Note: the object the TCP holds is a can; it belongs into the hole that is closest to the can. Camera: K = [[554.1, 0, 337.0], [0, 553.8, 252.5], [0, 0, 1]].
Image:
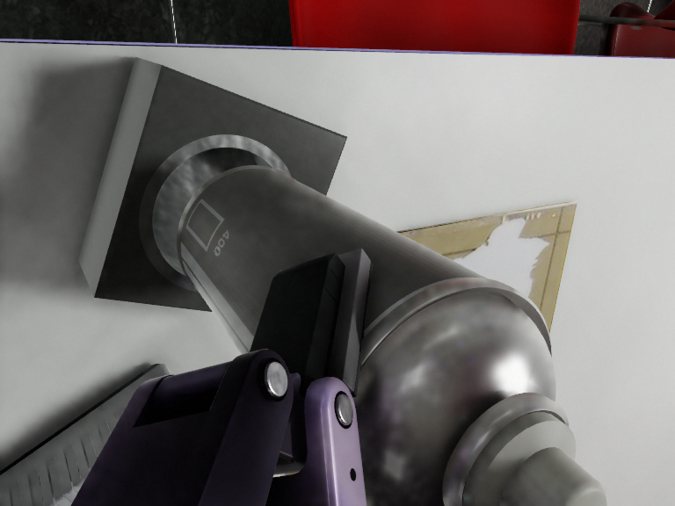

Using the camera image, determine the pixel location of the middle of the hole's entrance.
(224, 217)

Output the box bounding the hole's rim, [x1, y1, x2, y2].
[152, 147, 287, 281]

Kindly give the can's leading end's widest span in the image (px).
147 px

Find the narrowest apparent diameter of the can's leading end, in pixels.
132 px

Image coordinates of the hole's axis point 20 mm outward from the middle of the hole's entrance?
(239, 230)

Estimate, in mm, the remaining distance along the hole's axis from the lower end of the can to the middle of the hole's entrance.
33 mm

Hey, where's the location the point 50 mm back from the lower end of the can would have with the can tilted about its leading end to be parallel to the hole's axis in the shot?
(303, 281)

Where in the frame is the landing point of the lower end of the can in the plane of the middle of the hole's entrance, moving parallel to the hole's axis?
(224, 215)

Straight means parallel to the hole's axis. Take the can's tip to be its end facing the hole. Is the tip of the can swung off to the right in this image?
Yes.

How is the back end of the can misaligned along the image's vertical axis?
Tilted up

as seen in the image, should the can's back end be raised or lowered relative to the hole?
it should be lowered.
